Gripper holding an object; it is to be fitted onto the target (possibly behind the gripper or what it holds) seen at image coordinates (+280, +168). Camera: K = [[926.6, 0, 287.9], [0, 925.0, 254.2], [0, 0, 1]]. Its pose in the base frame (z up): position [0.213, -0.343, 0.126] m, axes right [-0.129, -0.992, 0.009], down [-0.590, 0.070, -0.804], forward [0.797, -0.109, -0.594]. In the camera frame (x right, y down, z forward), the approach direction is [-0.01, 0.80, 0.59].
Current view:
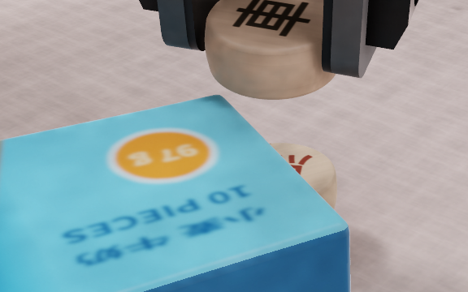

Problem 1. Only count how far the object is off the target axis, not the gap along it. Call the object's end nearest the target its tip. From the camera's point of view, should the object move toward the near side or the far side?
Toward the far side.
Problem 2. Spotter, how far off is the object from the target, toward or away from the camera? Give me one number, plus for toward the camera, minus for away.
+13 mm
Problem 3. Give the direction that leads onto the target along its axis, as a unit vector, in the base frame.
[0.00, 0.00, -1.00]
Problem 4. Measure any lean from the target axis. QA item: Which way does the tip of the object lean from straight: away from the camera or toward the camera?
The tip leans 6° away from the camera.
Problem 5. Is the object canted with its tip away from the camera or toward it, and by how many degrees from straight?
Tip away from the camera, 6°
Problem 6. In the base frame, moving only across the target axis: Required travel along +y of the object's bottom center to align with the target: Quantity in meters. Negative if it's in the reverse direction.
-0.003
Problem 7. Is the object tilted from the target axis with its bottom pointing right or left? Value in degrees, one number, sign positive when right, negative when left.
1
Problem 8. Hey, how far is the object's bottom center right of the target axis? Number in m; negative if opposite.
-0.001
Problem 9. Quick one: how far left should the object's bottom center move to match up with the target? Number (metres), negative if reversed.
-0.001
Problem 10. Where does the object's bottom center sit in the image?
[274, 66]
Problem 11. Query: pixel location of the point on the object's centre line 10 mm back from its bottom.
[273, 17]
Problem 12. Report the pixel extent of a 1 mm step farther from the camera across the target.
2.4
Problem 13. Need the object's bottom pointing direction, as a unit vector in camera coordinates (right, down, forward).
[0.00, 0.73, 0.68]
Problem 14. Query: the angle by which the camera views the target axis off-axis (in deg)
59 deg
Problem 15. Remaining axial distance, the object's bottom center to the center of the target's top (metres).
0.030 m
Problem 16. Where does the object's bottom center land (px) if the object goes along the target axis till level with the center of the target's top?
[274, 200]
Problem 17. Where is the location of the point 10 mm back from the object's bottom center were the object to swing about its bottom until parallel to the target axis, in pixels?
[274, 15]
